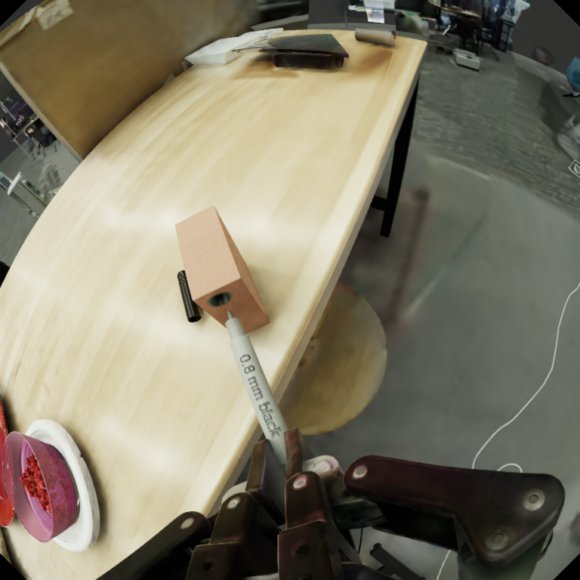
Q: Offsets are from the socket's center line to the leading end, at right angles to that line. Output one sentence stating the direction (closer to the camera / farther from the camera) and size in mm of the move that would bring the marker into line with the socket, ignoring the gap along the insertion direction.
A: Move it 9.4 mm closer to the camera.
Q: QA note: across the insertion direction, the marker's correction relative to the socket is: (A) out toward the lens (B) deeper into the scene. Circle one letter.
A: A
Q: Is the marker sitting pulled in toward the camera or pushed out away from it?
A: Pushed out away from the camera, 9.4 mm.
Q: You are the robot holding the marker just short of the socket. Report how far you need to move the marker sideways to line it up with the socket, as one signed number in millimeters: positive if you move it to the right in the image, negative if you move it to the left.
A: -2.5 mm
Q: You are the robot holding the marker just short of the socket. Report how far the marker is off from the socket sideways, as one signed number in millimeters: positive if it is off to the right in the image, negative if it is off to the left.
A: +2.5 mm
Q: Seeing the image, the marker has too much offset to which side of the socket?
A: The right
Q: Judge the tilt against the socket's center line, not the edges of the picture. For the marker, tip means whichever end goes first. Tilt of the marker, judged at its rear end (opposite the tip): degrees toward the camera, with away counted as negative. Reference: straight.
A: 6°
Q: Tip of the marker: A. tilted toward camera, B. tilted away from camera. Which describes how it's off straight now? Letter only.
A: B
